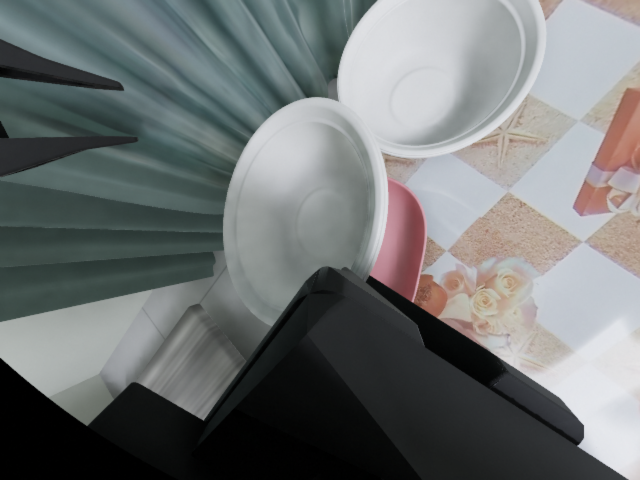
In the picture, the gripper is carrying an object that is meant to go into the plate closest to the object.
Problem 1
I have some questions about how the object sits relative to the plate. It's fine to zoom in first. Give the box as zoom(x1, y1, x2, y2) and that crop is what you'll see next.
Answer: zoom(100, 0, 450, 350)
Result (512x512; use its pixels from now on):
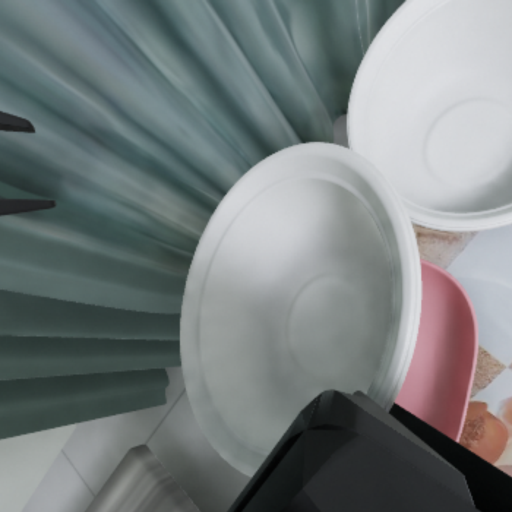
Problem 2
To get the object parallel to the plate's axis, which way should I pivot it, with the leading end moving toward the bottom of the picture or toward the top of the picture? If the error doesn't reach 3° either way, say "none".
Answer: up
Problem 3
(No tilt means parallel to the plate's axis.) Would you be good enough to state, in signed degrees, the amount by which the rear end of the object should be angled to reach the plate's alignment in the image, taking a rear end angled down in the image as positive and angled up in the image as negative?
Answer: +5.0°
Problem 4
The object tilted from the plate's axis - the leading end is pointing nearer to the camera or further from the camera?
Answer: nearer
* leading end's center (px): [324, 327]
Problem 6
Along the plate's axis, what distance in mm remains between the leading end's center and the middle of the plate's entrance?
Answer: Unclear from this far: roughly 24 to 45 mm. A closer look would settle it.
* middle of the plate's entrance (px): [342, 368]
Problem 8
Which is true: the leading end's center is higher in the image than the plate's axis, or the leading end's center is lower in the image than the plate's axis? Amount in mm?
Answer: higher, 23.5 mm
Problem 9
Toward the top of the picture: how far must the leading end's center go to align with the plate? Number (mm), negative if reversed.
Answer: -23.5
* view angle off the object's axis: 39.9°
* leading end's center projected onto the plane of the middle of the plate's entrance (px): [339, 330]
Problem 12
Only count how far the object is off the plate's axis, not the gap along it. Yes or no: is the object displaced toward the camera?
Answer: No
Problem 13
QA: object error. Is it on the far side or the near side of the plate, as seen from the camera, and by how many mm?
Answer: Far side, 1.5 mm
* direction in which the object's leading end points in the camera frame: [0.64, 0.07, 0.77]
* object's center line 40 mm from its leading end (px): [266, 315]
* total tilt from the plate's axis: 21.5°
